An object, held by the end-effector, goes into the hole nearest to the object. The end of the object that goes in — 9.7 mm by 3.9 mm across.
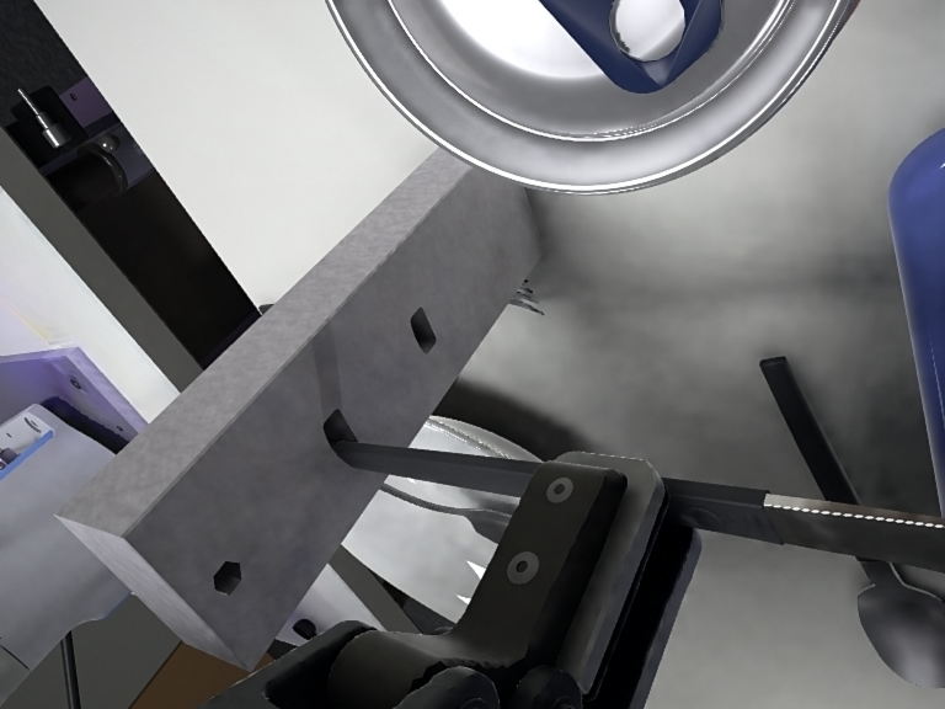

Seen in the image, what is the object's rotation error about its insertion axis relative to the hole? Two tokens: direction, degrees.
anticlockwise 9
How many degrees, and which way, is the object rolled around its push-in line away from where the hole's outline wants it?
9° counterclockwise.
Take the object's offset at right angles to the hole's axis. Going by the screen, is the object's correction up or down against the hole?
The correction is up on the screen.
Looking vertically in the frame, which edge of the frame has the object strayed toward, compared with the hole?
The bottom edge
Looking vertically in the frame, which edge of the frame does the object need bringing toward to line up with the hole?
The top edge
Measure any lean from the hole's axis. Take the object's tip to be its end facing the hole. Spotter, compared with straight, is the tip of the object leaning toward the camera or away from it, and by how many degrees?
Away from the camera, 10°
